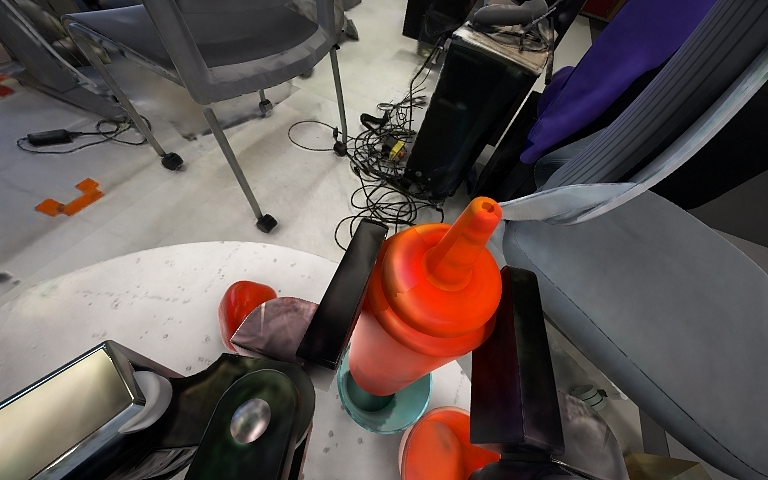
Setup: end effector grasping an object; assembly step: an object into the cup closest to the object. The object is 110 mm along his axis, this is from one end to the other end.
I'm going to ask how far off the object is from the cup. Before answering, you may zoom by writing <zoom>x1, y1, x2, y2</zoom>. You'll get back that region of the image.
<zoom>280, 220, 540, 480</zoom>
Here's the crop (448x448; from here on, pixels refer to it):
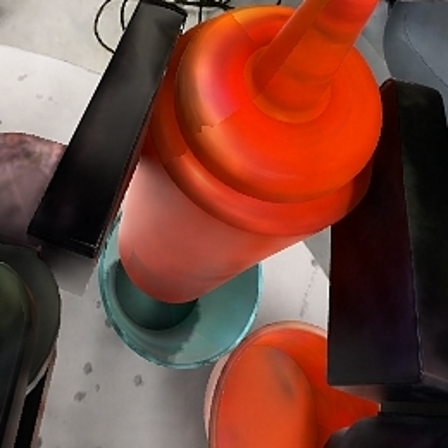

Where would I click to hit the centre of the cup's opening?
[182, 267]

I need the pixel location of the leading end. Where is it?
[175, 236]

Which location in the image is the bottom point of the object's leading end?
[174, 303]

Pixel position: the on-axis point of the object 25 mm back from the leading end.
[190, 222]

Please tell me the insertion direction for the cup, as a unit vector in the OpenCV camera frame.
[-0.15, 0.53, 0.83]

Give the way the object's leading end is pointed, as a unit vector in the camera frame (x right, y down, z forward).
[-0.17, 0.53, 0.83]

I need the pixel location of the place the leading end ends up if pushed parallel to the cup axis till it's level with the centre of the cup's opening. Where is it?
[174, 237]

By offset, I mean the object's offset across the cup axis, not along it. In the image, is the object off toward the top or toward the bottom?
Top

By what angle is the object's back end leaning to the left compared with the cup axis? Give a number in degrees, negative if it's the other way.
-1

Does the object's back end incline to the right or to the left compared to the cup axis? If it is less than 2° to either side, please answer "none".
none
